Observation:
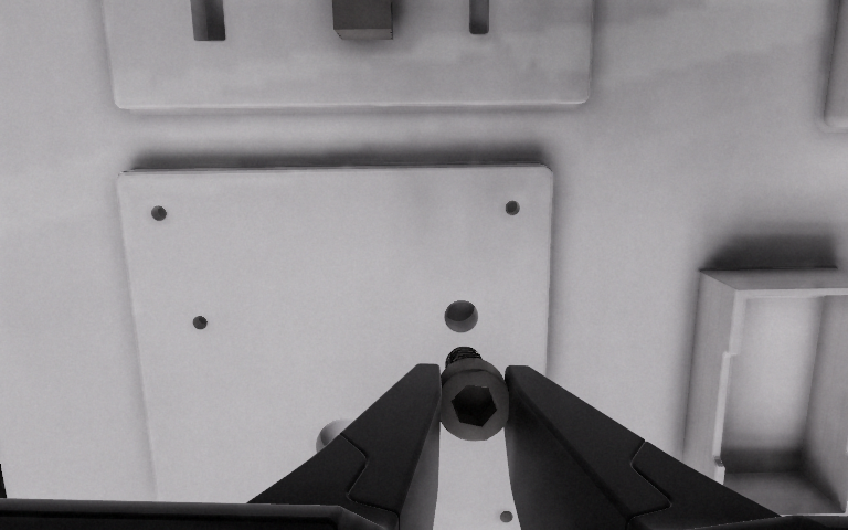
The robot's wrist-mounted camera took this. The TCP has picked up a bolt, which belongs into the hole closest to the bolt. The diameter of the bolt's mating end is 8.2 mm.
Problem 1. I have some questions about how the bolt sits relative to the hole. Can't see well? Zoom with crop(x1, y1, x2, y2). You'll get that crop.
crop(360, 260, 550, 450)
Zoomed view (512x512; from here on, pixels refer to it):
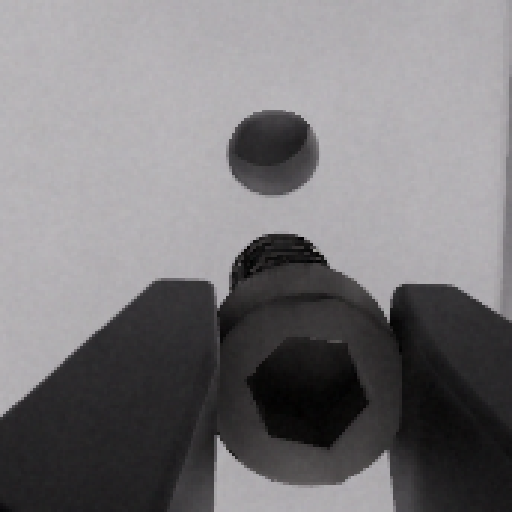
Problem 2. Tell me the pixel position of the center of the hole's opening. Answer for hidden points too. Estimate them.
x=273, y=153
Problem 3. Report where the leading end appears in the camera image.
x=280, y=281
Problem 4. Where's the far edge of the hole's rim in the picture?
x=283, y=194
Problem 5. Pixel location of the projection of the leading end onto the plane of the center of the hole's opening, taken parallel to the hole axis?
x=253, y=161
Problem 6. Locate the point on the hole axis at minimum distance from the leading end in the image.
x=304, y=270
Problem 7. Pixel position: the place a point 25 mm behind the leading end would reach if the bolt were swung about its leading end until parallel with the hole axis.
x=312, y=429
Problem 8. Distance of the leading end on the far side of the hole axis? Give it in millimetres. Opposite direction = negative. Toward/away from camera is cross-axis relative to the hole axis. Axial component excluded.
0.4
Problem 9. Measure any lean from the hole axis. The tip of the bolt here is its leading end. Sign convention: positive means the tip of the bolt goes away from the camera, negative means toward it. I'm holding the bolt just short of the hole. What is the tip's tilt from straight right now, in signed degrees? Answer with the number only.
9
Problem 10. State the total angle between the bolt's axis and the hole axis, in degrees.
9 deg
